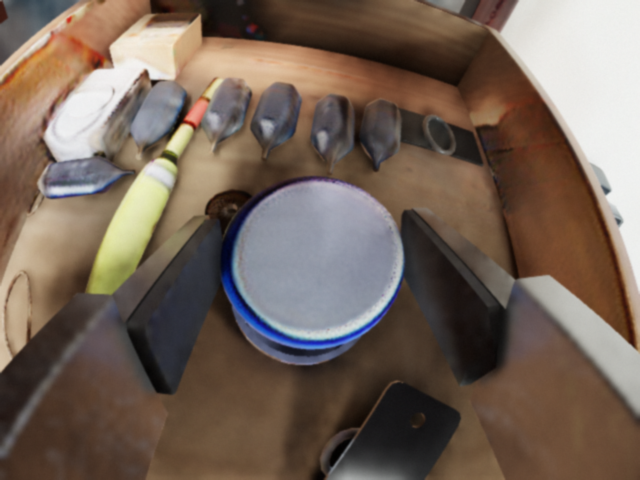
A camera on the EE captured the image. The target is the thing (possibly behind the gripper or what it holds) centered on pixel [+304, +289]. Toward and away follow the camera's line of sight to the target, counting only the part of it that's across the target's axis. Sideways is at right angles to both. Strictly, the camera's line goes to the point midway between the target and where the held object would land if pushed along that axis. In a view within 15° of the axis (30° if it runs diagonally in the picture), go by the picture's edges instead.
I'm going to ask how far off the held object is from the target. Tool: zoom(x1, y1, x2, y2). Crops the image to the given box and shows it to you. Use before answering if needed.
zoom(120, 100, 430, 410)
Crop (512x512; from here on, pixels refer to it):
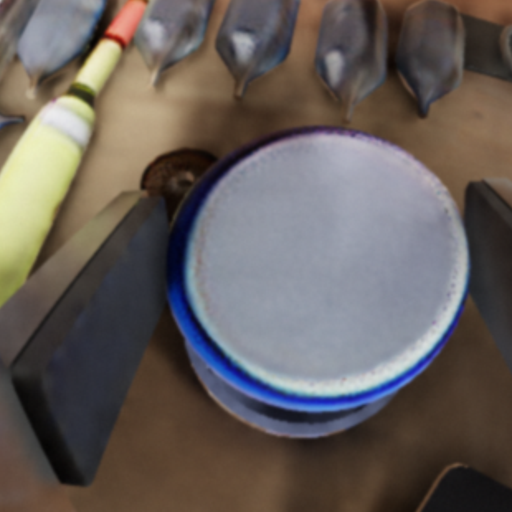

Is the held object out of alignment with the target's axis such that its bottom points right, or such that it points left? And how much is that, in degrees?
right, 9.7°

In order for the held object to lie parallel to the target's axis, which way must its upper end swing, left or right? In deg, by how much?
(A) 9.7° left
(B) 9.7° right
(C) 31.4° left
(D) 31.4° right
B

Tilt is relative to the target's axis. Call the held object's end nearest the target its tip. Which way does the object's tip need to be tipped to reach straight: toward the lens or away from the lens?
Toward the lens, by 3.7°.

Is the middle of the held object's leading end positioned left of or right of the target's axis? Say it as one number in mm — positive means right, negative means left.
-1

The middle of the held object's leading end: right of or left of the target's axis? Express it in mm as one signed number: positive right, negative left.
-1

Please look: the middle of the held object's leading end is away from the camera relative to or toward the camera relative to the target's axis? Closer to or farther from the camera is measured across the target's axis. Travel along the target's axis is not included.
away

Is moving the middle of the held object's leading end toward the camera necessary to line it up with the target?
yes
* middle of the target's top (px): x=304, y=312
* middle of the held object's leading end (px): x=317, y=263
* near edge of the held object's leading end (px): x=261, y=401
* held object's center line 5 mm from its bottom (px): x=316, y=249
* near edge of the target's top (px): x=257, y=426
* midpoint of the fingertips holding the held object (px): x=316, y=232
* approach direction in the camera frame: [-0.19, 0.46, 0.87]
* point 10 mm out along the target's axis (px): x=312, y=293
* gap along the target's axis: 16 mm
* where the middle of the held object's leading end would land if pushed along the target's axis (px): x=302, y=299
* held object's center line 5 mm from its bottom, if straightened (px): x=323, y=249
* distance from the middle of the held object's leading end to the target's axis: 3 mm
